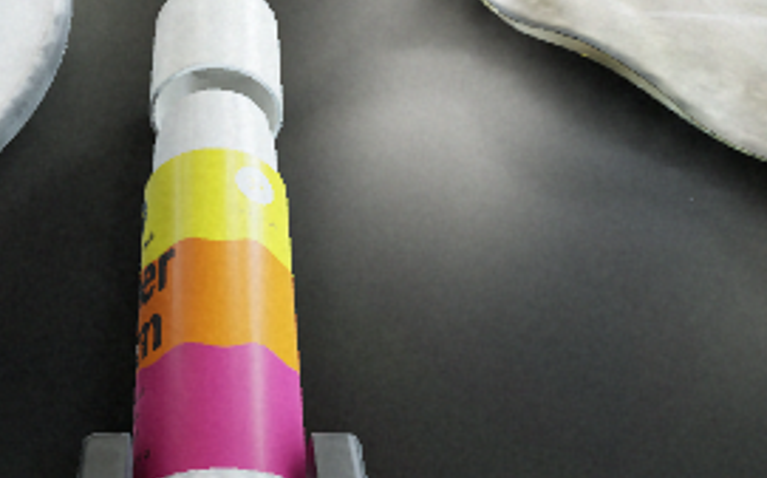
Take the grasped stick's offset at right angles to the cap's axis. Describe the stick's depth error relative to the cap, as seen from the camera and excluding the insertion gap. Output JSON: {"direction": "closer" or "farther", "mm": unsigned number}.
{"direction": "closer", "mm": 2.4}
